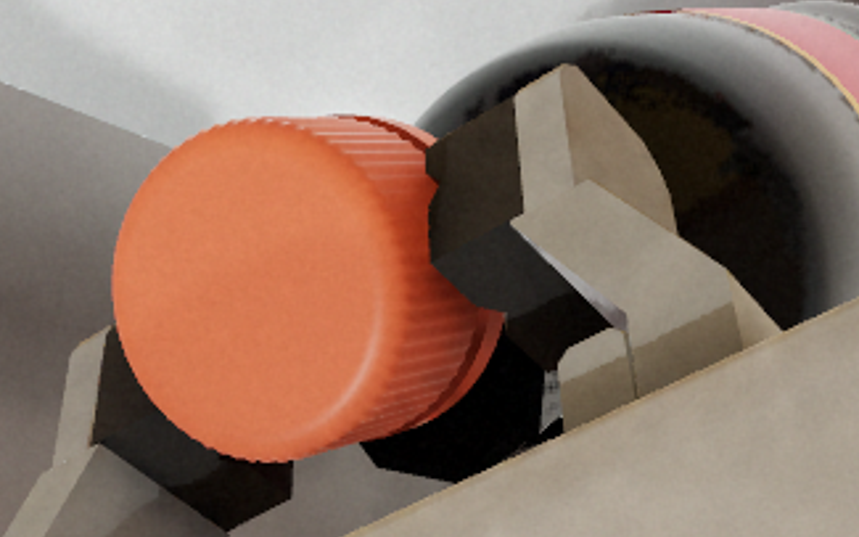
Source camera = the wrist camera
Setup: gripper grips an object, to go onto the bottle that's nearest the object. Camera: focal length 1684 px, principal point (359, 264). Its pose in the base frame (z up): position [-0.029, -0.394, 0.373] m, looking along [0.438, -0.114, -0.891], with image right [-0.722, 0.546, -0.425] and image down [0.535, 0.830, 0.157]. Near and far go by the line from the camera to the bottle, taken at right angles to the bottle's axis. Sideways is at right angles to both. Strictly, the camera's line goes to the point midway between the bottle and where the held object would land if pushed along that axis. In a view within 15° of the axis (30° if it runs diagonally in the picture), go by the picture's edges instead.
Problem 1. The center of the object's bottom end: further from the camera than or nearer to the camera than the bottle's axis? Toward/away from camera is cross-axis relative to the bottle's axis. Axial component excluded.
Further

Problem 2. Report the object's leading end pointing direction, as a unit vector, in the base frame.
[0.03, 0.10, -0.99]

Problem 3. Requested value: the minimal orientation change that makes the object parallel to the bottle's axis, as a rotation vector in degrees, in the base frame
[-6, 1, 0]

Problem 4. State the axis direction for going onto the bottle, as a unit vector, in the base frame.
[0.00, 0.00, -1.00]

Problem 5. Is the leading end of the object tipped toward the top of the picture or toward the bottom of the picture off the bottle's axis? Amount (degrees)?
5.9° down

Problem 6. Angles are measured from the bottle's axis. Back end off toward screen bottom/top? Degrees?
Toward screen top, 5.9°

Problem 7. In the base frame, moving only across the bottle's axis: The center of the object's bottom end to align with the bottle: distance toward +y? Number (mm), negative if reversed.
10.2
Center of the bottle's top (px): (430, 361)
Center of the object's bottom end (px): (361, 275)
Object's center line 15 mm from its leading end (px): (283, 286)
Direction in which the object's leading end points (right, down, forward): [0.46, -0.06, 0.89]
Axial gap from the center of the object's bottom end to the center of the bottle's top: 3.1 mm
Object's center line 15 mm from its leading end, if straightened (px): (288, 303)
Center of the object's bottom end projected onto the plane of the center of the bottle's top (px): (375, 270)
